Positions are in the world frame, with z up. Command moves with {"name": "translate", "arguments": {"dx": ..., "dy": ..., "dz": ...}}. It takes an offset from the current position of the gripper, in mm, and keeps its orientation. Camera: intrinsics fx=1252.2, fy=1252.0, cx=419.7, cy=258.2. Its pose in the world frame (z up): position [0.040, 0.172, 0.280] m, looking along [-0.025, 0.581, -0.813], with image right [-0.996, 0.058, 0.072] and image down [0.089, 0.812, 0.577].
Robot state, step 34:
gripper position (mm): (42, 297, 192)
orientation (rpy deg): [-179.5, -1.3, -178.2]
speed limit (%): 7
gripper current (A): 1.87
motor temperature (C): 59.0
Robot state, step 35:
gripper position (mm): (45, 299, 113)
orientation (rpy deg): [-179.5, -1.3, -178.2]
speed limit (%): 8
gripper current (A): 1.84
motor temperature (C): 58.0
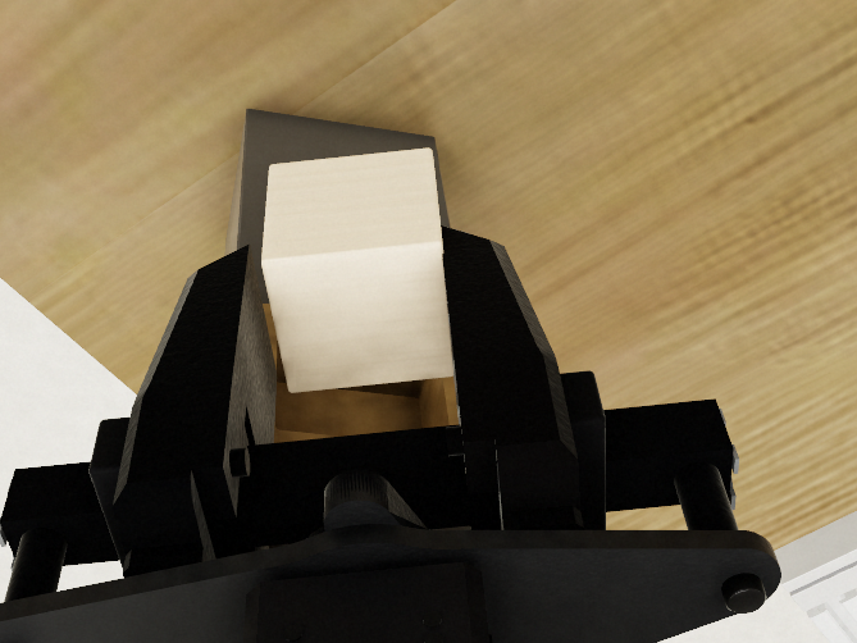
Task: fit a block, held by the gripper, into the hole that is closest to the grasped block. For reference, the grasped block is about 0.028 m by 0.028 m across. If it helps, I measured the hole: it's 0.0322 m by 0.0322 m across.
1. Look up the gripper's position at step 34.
(42, 297, 192)

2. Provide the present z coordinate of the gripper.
113 mm

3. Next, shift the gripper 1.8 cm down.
{"name": "translate", "arguments": {"dx": 0, "dy": 0, "dz": -18}}
